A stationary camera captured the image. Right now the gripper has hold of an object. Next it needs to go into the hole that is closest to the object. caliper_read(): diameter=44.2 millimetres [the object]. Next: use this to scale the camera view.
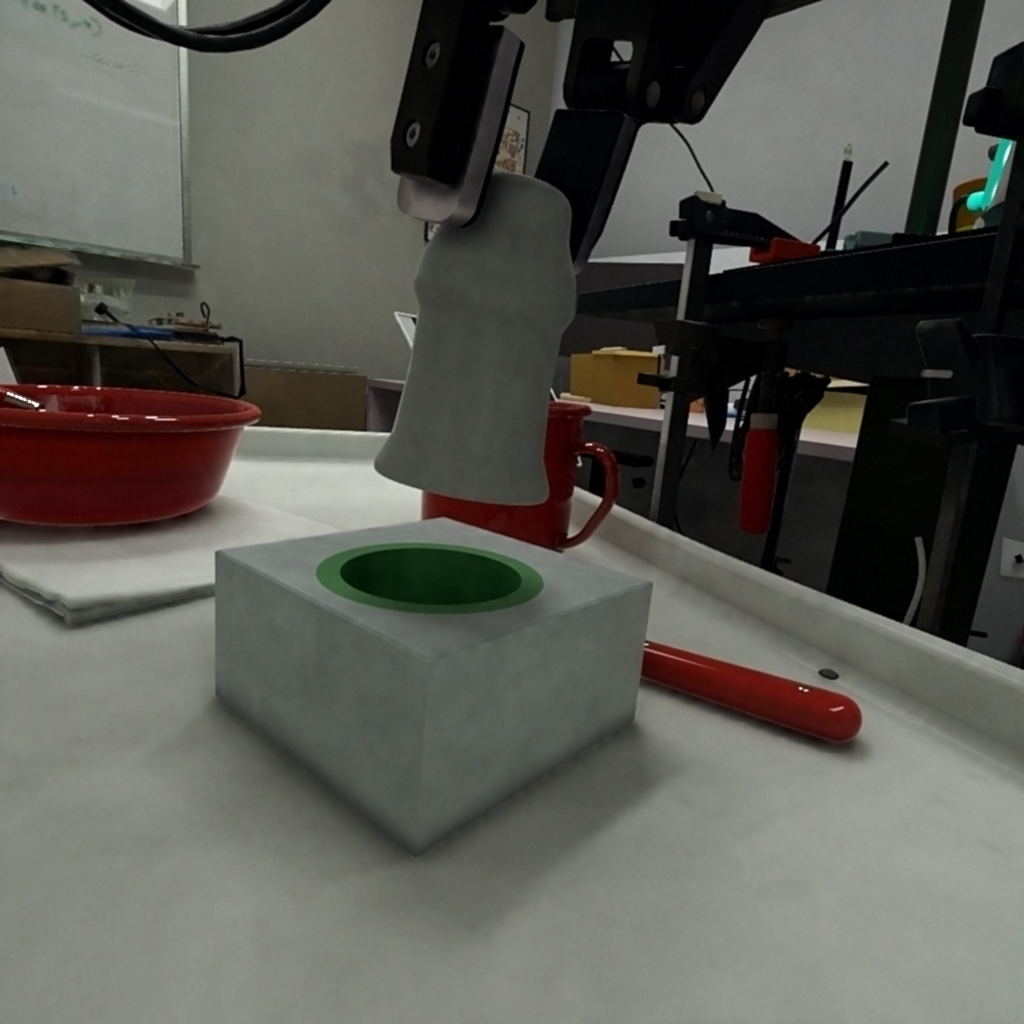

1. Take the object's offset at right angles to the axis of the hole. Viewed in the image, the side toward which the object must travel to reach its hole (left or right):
Left
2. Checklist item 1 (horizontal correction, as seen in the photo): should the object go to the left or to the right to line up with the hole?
Left
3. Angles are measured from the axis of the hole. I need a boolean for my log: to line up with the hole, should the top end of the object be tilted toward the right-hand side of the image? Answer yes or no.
no
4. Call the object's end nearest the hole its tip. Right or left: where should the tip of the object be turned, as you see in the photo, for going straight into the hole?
right
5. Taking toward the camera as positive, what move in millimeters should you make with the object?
-2.9 mm
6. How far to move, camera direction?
2.9 mm away from the camera.
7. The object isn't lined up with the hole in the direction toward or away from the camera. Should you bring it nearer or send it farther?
Farther
